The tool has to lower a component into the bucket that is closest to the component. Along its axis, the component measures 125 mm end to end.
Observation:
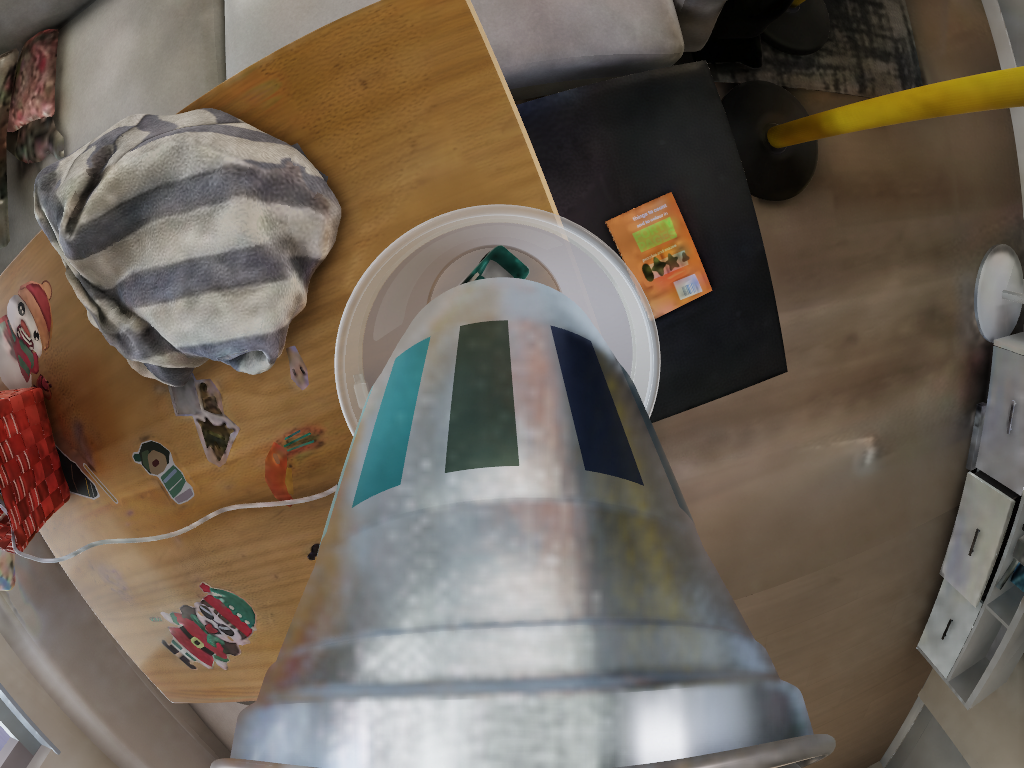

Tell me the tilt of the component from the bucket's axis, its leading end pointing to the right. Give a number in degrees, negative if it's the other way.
-1.5
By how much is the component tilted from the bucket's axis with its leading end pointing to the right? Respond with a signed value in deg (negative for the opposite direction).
-1.5
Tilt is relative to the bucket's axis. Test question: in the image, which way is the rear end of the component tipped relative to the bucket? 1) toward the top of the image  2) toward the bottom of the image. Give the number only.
2
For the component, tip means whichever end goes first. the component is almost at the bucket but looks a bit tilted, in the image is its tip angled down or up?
its tip is angled up.
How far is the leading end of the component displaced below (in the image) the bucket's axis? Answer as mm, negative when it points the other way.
-6
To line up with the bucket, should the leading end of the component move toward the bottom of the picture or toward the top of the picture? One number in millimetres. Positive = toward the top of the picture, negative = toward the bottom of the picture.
-6
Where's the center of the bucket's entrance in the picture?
(497, 376)
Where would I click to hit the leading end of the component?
(499, 368)
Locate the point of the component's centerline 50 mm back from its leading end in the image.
(507, 490)
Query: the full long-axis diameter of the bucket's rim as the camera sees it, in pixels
312 px
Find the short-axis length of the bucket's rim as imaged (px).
298 px
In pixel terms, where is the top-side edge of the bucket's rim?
(496, 212)
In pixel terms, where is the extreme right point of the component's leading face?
(599, 365)
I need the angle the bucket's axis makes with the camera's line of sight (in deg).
16.0°
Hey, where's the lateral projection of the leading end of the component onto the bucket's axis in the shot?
(497, 387)
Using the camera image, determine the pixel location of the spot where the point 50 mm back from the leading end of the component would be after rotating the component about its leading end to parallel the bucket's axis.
(501, 427)
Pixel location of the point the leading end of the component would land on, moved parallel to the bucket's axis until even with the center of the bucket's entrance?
(499, 358)
